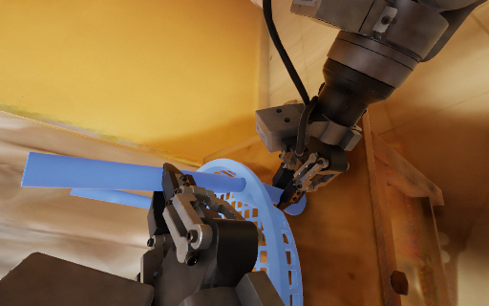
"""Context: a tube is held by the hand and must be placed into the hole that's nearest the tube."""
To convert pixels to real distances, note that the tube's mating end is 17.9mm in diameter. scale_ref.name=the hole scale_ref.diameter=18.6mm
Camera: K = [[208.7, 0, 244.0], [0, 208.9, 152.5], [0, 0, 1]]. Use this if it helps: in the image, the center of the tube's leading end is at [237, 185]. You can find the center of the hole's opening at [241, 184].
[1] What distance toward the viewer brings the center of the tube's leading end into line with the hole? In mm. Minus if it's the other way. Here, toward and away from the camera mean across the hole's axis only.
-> 2.2
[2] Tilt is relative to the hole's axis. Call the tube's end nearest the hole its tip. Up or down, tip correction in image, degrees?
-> Down 8.8°
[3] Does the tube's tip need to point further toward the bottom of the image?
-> Yes
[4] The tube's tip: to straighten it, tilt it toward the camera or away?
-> Toward, by 12.9°.
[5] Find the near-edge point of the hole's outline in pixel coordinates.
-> [245, 186]
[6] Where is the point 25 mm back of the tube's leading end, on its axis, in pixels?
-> [222, 183]
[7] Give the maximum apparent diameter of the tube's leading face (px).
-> 15 px
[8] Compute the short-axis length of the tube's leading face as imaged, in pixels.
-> 10 px
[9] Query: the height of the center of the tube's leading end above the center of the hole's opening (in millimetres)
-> 3.3 mm
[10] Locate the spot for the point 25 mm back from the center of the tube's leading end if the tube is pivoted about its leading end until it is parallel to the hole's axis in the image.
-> [220, 179]
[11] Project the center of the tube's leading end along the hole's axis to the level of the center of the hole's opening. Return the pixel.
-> [239, 185]
